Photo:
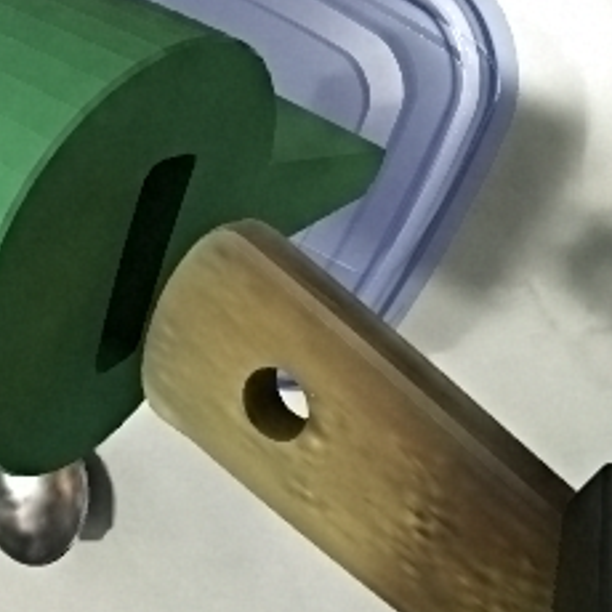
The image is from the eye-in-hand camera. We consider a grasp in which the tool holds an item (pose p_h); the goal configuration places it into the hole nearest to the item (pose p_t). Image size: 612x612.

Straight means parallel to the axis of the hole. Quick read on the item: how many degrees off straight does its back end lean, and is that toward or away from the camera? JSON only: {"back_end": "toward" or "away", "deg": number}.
{"back_end": "toward", "deg": 2}
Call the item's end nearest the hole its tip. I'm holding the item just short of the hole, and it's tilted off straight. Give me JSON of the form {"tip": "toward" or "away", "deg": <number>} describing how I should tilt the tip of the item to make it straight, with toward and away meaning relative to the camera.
{"tip": "toward", "deg": 2}
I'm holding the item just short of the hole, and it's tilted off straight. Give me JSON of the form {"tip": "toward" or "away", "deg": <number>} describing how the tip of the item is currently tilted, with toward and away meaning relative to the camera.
{"tip": "away", "deg": 2}
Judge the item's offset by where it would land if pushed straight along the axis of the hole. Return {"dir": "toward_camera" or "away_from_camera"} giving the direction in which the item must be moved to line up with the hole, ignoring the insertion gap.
{"dir": "away_from_camera"}
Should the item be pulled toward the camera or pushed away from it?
pushed
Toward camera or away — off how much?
6.2 mm toward the camera.
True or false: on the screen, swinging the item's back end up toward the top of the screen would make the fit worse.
False
